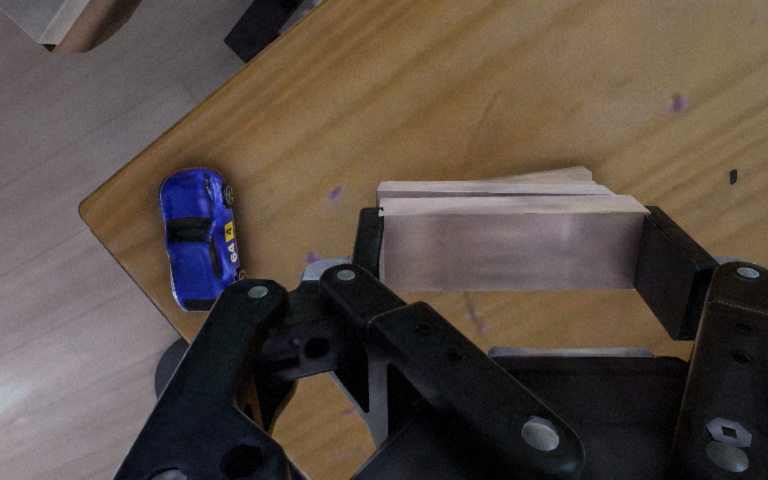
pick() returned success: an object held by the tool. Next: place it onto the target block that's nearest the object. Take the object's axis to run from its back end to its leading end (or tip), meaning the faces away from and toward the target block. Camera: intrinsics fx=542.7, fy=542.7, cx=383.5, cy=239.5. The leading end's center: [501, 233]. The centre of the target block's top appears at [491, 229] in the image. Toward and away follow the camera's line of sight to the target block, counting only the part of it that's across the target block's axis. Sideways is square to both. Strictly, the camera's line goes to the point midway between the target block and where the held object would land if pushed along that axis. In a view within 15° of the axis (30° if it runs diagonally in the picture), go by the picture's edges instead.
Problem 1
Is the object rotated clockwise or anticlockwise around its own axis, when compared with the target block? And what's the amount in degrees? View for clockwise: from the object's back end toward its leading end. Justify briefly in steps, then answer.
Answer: Across its leading end, its midline runs from [380, 235] to [624, 232]
Matched to the target block, that would run from [380, 233] to [624, 233]
So it's rolled about 1° anticlockwise
So: Anticlockwise, 1°

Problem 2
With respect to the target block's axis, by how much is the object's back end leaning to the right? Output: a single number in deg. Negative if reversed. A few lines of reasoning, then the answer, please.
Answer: Leading end at [501, 233]
10 mm back along its center line: [507, 246]
If it were straight, that would be at [505, 243]
The difference has a component of 1.2 px to the right
At about 3.48 px/mm, that's 1.2 / 3.48 = 0.3 mm
Its back end leans asin(0.3 / 10) = 2° that way, so its leading end points to the left
So: +2

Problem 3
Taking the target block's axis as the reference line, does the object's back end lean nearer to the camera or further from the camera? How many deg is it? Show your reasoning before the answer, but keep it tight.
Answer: If it were straight, the object would be seen about 18° from end-on
It's seen about 25° from end-on
Its back end leans 25 - 18 = 7° further from the camera, so its leading end points nearer to the camera
So: Further, 7°

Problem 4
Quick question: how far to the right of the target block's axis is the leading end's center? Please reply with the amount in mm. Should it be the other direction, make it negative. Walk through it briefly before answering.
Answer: Leading end at [501, 233], target block at [491, 229]
Gap along the axis ≈ 7.5 mm
Pushed straight on, it lands at [499, 226]
Its miss has a component of 8.1 px to the right
Scale that way ≈ 3.15 px/mm
Offset = 8.1 / 3.15 = 2.6 mm
So: +2.6

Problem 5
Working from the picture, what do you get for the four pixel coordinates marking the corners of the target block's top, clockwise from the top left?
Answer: [375, 189], [617, 193], [607, 269], [375, 262]

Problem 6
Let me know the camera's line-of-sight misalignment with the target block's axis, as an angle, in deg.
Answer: 17°

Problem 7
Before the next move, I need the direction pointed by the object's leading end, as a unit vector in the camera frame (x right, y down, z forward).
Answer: [0.02, -0.40, 0.92]
